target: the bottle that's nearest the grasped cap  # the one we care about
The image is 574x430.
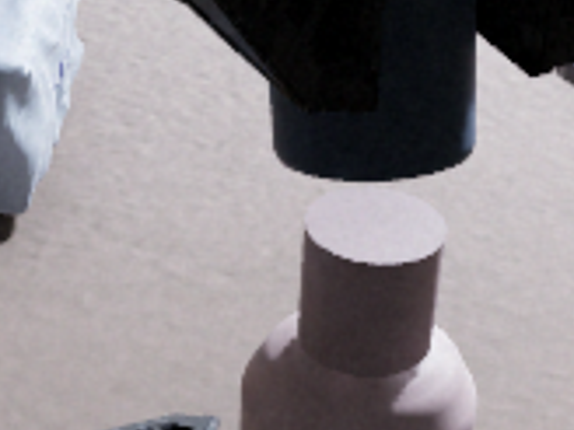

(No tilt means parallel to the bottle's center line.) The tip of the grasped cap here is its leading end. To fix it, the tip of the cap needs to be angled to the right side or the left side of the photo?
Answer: It needs to be angled to the left side.
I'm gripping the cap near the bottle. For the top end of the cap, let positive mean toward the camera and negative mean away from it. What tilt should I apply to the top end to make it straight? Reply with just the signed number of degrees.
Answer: 12
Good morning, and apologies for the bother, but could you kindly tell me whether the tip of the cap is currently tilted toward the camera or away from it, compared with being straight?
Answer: Toward
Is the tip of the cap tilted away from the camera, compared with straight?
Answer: No
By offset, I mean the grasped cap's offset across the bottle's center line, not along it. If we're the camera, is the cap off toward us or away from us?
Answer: toward us
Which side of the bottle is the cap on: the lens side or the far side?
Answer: the lens side
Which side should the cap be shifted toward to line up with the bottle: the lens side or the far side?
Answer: the far side
